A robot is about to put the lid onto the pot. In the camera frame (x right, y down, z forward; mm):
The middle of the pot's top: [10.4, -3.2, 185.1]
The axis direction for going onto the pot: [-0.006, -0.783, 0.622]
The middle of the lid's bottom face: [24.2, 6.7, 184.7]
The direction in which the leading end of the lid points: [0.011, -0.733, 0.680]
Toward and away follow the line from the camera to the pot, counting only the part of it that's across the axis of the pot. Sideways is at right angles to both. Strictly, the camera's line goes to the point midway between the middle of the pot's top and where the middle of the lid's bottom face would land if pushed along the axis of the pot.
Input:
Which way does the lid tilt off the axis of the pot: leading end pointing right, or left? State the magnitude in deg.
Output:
0.4° right
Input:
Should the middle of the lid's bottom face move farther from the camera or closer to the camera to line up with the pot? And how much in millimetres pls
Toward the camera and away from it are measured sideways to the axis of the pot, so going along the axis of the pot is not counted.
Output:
7.5 mm closer
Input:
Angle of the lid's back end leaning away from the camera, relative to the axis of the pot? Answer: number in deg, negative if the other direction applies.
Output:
-4.5
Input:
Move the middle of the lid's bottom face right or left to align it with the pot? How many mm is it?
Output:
13.0 mm left
